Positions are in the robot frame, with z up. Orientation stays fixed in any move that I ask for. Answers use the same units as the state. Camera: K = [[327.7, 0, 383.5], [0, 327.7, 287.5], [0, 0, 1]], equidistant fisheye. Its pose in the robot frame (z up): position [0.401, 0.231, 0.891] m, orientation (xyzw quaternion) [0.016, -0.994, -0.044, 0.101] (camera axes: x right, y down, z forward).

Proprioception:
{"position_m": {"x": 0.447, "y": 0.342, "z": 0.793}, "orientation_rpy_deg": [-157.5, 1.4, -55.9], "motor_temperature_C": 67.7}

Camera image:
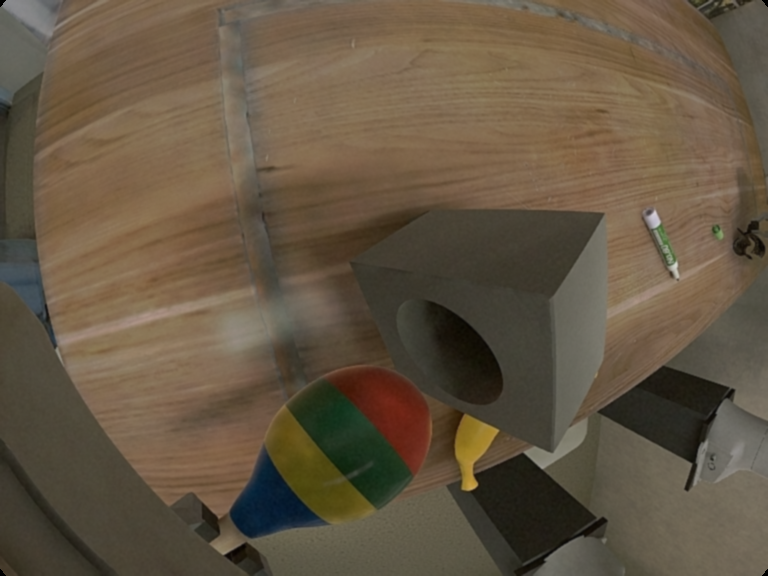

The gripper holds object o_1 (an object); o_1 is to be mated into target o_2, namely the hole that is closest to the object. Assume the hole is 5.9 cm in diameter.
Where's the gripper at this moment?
{"x": 0.447, "y": 0.342, "z": 0.793}

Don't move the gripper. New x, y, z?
{"x": 0.447, "y": 0.342, "z": 0.793}

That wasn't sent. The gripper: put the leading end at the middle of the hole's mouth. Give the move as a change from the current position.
{"x": -0.015, "y": -0.012, "z": -0.004}
